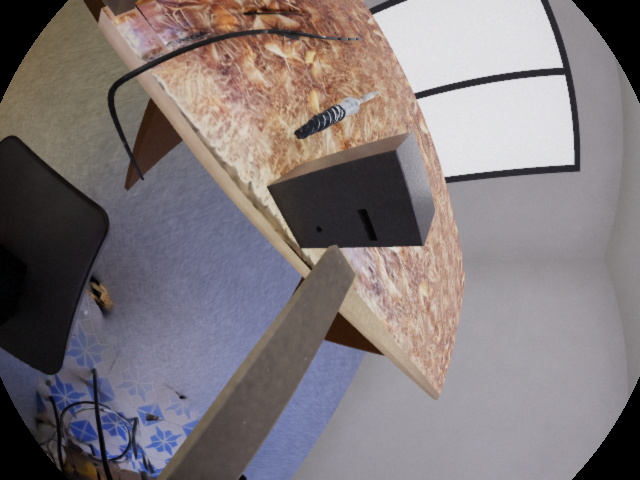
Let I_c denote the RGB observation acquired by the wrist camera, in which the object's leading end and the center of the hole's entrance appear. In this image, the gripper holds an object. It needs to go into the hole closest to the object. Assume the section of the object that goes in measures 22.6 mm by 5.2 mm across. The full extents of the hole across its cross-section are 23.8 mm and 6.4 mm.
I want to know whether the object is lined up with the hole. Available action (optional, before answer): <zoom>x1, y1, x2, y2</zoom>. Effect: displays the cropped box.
<zoom>170, 160, 450, 440</zoom>
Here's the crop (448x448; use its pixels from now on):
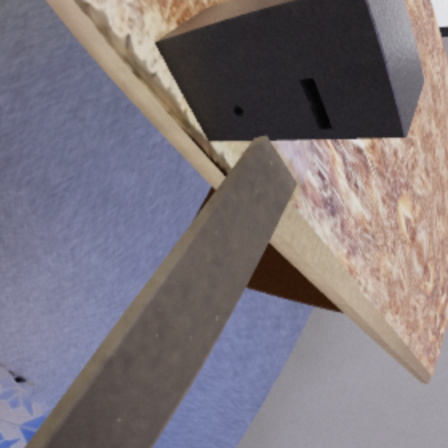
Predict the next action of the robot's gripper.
Tilt the object's tail end 4° left and 4° away from the camera, pivoting on its leading end. Turn it 8° clockwise, as seen from its tail end. Then slide it straight in.
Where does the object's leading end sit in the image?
[276, 161]
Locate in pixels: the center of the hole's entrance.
[316, 104]
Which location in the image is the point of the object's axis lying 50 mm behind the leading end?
[203, 283]
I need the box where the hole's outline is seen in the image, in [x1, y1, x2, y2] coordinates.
[299, 78, 332, 129]
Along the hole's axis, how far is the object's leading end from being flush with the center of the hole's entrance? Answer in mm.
34.6 mm
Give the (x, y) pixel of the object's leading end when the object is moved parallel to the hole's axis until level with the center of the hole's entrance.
[316, 104]
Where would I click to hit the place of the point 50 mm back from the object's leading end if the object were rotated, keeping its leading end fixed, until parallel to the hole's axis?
[189, 279]
